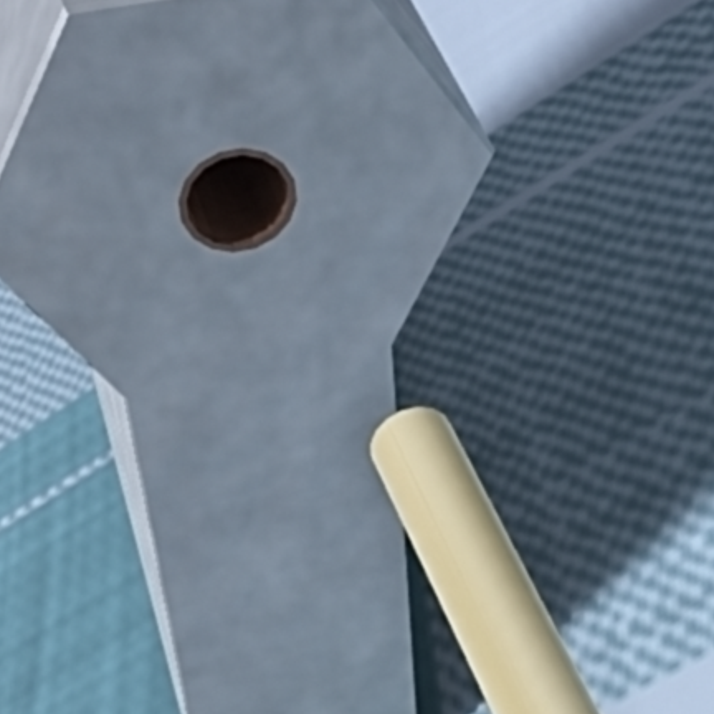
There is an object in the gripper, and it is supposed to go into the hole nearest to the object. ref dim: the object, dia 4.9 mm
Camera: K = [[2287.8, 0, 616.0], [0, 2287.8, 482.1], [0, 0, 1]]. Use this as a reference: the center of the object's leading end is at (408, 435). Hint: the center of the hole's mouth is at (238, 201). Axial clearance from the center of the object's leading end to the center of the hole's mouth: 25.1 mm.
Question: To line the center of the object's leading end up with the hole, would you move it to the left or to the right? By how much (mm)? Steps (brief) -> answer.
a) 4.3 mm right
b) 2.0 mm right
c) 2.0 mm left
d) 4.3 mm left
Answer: Leading end at (408, 435), hole at (238, 201)
Gap along the axis ≈ 25.1 mm
Pushed straight in, it lands at (315, 215)
Its miss has a component of 65.9 px to the right
Scale that way ≈ 15.17 px/mm
Offset = 65.9 / 15.17 = 4.3 mm
Answer: d

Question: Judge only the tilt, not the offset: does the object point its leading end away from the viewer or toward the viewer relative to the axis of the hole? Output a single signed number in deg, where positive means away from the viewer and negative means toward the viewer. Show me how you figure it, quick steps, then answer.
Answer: If it were straight, the object would be seen about 39° from end-on
It's seen about 44° from end-on
Its tail end leans 44 - 39 = 5° away from the viewer, so its leading end points toward the viewer
Answer: -5

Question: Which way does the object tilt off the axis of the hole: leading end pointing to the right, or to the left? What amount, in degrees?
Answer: 2° left

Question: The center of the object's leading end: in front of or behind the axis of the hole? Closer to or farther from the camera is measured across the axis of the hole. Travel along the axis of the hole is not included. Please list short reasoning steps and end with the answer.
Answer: Leading end at (408, 435), hole at (238, 201)
Gap along the axis ≈ 25.1 mm
Pushed straight in, it lands at (315, 215)
Its miss has a component of 41.1 px away from the viewer
Scale that way ≈ 12.84 px/mm
Offset = 41.1 / 12.84 = 3.2 mm
Answer: Behind
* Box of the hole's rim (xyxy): [186, 154, 289, 245]
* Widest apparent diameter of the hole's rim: 103 px
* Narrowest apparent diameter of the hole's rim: 87 px
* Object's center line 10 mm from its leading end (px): (463, 546)
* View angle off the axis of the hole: 32°
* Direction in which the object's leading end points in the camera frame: [-0.37, -0.64, 0.68]
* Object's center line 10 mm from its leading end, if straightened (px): (453, 540)
